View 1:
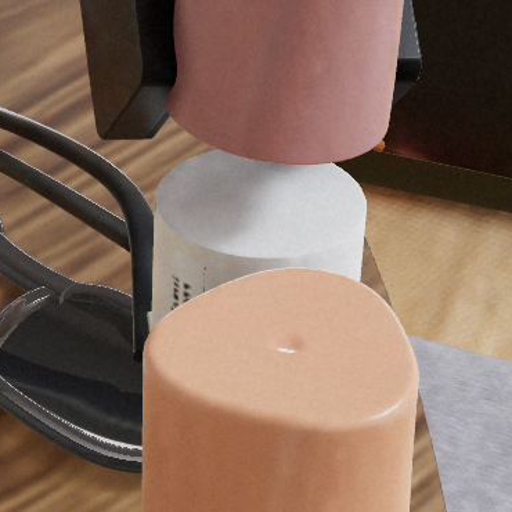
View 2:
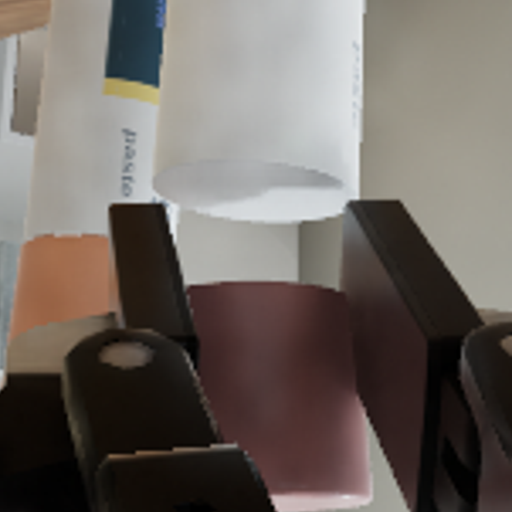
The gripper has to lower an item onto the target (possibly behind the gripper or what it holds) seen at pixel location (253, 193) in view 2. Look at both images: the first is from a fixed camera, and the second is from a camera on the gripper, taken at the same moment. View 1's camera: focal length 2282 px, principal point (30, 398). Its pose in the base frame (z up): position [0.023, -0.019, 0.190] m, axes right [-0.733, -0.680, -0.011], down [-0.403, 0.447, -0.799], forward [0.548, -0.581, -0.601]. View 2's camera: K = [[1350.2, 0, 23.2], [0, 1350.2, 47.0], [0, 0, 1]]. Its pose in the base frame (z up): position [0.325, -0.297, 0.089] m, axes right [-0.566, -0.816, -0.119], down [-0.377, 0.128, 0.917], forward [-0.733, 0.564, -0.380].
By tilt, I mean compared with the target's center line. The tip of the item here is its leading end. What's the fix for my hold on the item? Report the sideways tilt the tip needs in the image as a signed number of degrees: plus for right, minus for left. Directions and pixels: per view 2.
6°
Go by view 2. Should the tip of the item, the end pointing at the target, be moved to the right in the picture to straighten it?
Yes
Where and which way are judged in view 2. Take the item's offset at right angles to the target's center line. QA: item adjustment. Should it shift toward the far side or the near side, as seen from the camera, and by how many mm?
Near side, 2.6 mm
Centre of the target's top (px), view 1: (260, 199)
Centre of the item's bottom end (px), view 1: (275, 110)
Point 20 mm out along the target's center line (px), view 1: (268, 59)
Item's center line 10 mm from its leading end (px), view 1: (287, 36)
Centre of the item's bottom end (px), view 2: (247, 305)
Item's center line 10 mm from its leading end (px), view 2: (250, 383)
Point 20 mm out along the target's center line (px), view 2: (244, 345)
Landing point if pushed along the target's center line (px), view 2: (253, 199)
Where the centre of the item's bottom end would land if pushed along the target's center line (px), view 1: (269, 209)
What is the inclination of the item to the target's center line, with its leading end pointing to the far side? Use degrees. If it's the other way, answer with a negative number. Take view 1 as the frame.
-3
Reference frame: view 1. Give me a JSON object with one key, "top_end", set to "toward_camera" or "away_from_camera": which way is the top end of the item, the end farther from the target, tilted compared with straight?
{"top_end": "away_from_camera"}
